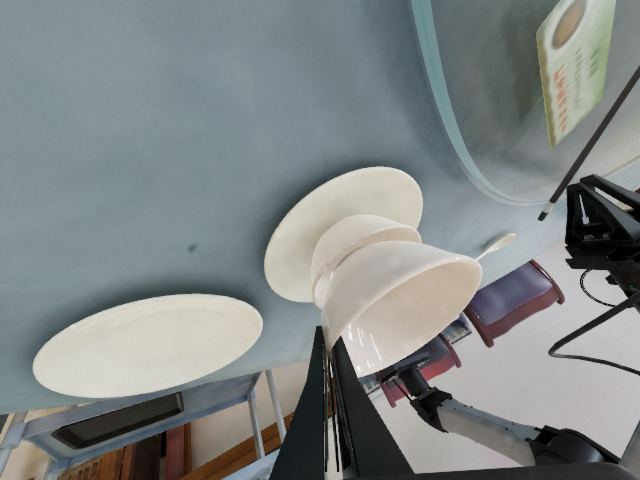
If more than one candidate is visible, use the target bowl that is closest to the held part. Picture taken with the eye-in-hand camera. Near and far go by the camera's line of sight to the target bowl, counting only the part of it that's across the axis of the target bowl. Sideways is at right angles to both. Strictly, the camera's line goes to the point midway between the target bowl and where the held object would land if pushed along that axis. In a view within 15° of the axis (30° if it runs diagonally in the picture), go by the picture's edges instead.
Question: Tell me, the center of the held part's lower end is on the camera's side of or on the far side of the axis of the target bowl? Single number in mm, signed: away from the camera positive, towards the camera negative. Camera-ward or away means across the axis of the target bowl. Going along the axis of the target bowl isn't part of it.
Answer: -27
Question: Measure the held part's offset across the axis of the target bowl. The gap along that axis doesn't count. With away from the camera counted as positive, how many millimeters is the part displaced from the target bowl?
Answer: -27 mm
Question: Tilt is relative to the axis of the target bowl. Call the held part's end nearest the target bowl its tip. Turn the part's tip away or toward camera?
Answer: toward
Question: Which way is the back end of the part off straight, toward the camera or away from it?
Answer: Toward the camera, by 6°.
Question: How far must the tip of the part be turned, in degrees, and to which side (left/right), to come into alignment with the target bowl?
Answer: 2 degrees, right
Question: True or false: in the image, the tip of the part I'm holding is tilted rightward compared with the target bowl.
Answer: False
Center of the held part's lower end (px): (360, 268)
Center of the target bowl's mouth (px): (368, 274)
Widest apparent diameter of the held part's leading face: 64 px
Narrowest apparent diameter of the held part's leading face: 37 px
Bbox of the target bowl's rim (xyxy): [315, 228, 418, 310]
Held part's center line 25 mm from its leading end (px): (378, 292)
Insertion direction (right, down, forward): [-0.40, -0.65, 0.65]
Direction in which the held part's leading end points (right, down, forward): [-0.38, -0.57, 0.73]
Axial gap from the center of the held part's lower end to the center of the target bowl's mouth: 5 mm
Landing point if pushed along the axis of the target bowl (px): (357, 264)
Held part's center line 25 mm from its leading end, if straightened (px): (378, 293)
